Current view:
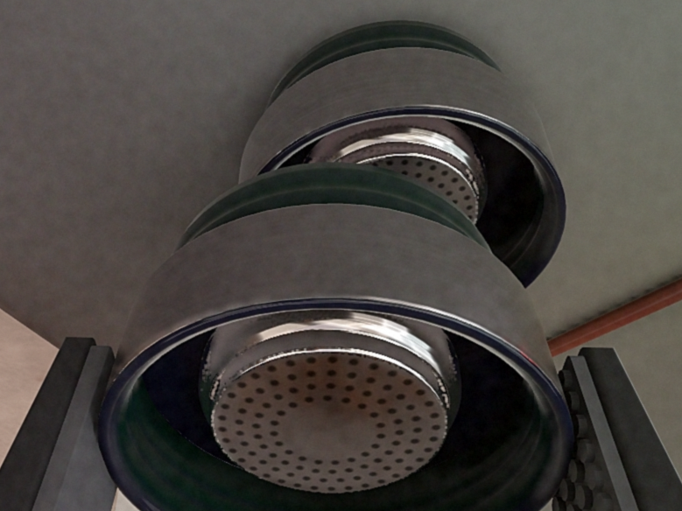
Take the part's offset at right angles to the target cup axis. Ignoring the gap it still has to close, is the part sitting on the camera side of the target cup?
Yes
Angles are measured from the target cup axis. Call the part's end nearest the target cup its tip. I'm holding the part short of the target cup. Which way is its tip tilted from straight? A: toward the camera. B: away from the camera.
B
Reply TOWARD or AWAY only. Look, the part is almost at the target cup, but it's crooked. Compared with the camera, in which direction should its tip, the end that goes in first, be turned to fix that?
TOWARD
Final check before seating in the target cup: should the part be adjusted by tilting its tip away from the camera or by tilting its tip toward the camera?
It should be adjusted by tilting its tip 8° toward the camera.
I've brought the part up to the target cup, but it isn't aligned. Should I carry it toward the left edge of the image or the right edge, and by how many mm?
The right edge, 14 mm
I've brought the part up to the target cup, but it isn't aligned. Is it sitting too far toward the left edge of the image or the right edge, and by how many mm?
The left edge, 14 mm
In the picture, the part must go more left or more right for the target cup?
More right
